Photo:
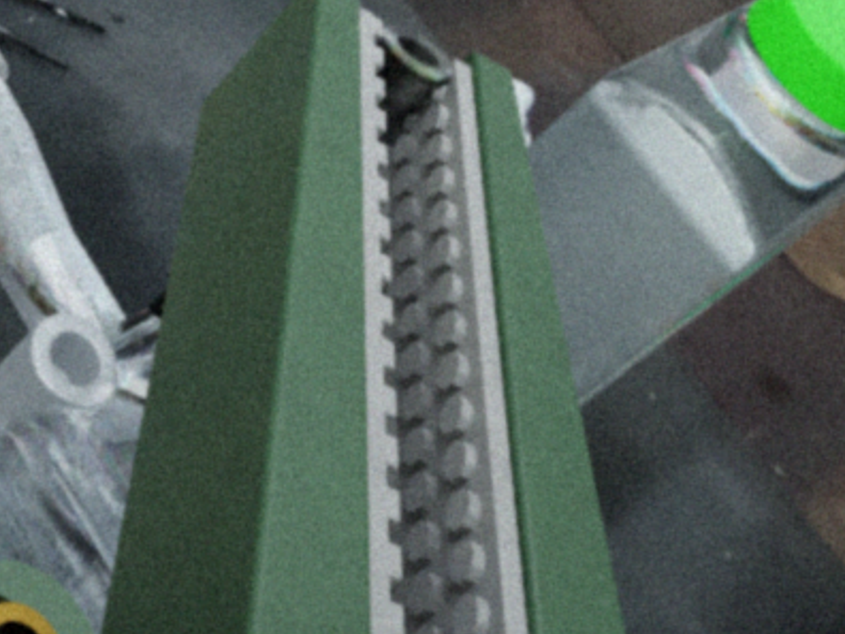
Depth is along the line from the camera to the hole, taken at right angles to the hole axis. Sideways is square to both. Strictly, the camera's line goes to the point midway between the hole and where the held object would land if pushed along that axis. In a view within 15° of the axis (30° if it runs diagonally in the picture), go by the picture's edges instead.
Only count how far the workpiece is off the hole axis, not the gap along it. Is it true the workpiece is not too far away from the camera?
No
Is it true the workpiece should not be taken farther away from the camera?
Yes
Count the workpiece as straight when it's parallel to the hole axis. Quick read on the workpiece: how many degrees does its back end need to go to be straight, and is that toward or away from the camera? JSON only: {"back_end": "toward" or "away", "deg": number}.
{"back_end": "toward", "deg": 2}
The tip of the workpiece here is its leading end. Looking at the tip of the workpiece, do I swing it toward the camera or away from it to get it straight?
Away
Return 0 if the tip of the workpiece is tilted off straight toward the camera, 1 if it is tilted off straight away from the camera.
0
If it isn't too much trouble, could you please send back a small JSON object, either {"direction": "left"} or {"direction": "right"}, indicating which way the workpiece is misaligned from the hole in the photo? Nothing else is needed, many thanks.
{"direction": "right"}
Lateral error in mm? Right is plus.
4.3 mm
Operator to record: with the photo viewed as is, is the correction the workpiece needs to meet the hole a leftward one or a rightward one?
Leftward
